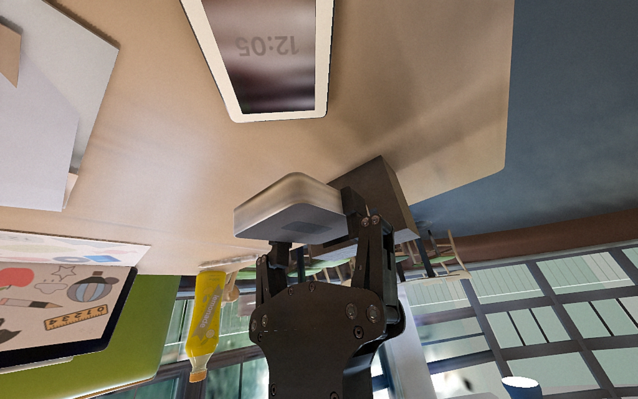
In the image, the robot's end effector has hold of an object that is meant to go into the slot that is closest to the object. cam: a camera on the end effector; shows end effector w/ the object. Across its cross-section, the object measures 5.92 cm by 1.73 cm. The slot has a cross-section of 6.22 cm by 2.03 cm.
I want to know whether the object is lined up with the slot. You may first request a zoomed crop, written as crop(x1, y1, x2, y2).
crop(240, 110, 450, 320)
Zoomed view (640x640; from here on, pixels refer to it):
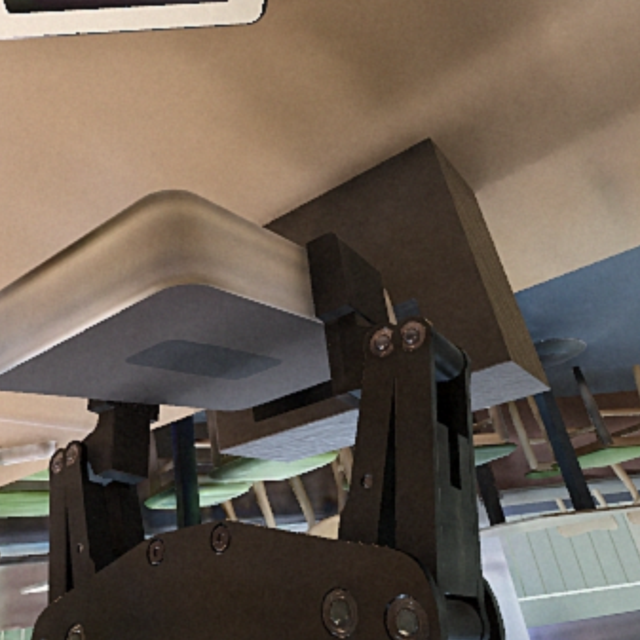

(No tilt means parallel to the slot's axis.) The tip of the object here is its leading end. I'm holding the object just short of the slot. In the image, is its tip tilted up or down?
Up

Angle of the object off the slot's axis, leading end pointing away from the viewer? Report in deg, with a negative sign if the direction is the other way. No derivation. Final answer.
3

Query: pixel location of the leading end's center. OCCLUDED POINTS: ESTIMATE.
(311, 356)

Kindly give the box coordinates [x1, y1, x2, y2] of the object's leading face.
[234, 295, 404, 410]

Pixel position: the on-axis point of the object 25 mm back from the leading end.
(261, 344)

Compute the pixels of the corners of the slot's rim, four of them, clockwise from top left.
(246, 364), (415, 297), (435, 363), (254, 423)

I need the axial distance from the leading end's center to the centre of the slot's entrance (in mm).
11.0

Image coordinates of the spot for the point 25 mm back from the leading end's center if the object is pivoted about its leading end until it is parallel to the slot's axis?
(260, 335)

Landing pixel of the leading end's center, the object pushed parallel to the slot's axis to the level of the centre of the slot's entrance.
(330, 363)
